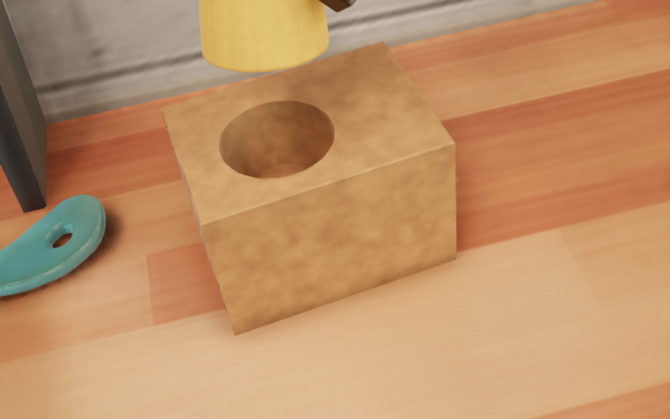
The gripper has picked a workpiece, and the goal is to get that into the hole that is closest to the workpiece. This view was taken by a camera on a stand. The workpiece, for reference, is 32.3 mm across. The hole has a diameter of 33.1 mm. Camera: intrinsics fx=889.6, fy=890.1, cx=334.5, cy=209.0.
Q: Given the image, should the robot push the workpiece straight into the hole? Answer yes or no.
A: No. Swing the workpiece's upper end 4 degrees to the left and 13 degrees toward the viewer, pivoting on its lower end. Move the workpiece 2 mm to the left and 3 mm away from the viewer. Then push it straight in.
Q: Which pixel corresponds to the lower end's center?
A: [266, 48]
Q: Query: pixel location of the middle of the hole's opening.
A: [276, 137]
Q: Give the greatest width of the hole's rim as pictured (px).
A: 116
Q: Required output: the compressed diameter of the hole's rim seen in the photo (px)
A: 75
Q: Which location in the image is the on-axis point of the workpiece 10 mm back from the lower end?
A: [261, 10]
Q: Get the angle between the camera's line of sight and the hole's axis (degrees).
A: 50
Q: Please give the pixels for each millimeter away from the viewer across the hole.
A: 2.3
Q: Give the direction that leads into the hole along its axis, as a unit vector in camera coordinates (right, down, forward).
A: [0.11, 0.69, 0.71]
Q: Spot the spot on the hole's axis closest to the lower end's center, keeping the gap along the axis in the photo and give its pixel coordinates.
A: [257, 44]
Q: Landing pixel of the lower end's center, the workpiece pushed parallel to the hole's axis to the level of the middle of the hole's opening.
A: [284, 142]
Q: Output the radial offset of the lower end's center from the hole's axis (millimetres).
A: 3
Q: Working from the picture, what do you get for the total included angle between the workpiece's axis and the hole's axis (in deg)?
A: 14
